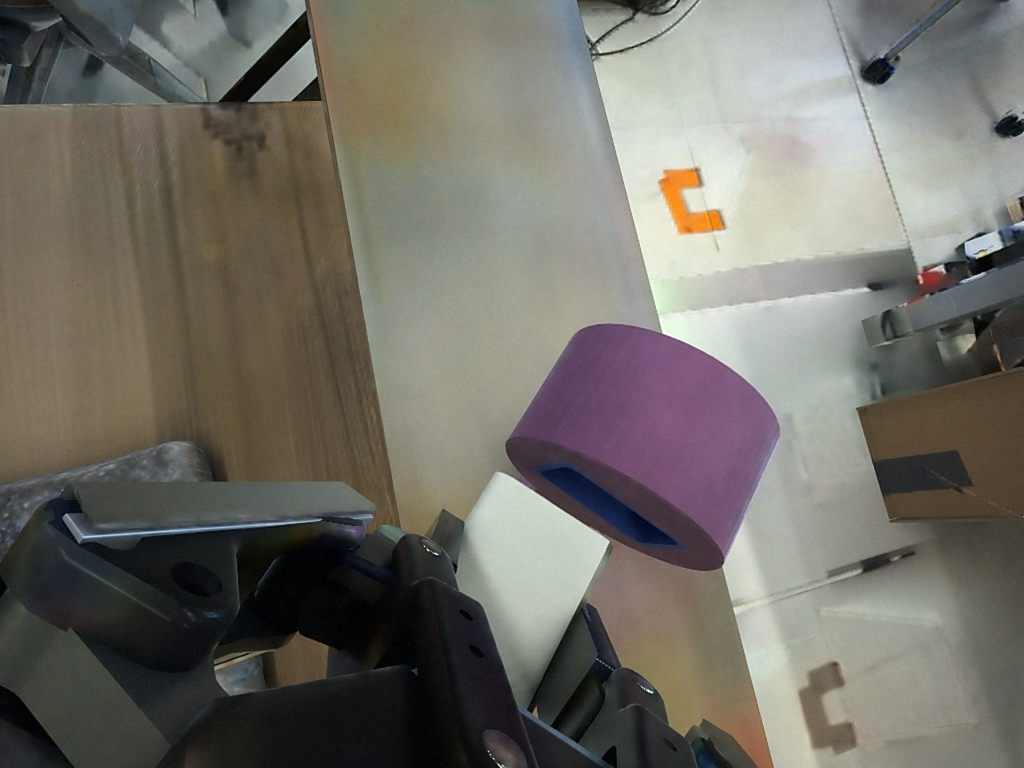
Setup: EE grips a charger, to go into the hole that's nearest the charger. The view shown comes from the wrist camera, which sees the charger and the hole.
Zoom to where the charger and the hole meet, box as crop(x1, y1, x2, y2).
crop(330, 300, 730, 700)
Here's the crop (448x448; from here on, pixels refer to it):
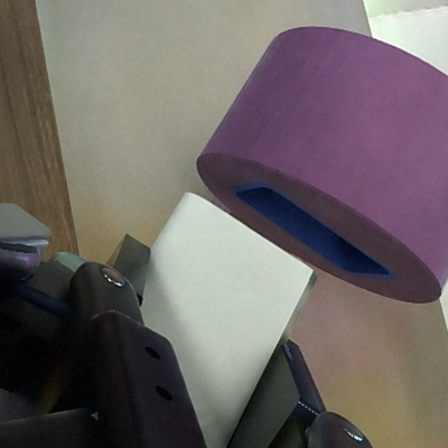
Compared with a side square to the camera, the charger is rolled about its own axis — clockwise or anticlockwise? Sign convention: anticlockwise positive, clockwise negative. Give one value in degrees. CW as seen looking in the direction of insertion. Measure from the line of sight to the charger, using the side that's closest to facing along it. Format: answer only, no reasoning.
-5
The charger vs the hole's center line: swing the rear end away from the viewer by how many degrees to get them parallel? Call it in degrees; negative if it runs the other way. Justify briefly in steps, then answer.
If it were straight, the charger would be seen about 79° from end-on
It's seen about 76° from end-on
Its rear end leans 79 - 76 = 3° toward the viewer, so its leading end points away from the viewer
Answer: 3
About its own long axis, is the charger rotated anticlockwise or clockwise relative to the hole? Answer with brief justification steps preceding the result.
Across its leading end, its midline runs from [181, 198] to [310, 278]
Matched to the hole, that would run from [184, 195] to [304, 279]
So it's rolled about 12° anticlockwise
Answer: anticlockwise
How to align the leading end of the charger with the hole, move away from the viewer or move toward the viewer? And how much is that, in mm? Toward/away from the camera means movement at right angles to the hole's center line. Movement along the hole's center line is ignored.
away, 14.1 mm
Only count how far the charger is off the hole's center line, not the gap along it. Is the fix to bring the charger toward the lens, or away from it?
Away from the lens, 14.1 mm.
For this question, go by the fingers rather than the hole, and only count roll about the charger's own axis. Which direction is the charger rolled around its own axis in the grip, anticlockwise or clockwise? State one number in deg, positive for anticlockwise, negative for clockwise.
8
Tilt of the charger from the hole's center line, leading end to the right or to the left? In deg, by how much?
left, 1°
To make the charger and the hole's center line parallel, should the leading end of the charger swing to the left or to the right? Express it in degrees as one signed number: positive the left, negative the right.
-1
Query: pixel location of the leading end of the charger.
[245, 238]
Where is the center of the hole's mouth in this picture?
[309, 232]
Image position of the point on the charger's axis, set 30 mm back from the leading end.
[184, 347]
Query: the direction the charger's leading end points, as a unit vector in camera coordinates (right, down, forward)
[0.50, -0.78, 0.38]
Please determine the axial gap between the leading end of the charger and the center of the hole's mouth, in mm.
13.1 mm
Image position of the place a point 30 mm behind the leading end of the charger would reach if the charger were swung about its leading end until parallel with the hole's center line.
[183, 346]
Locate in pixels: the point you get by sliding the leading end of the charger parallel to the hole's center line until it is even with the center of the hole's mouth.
[270, 194]
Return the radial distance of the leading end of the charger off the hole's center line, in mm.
19.6 mm
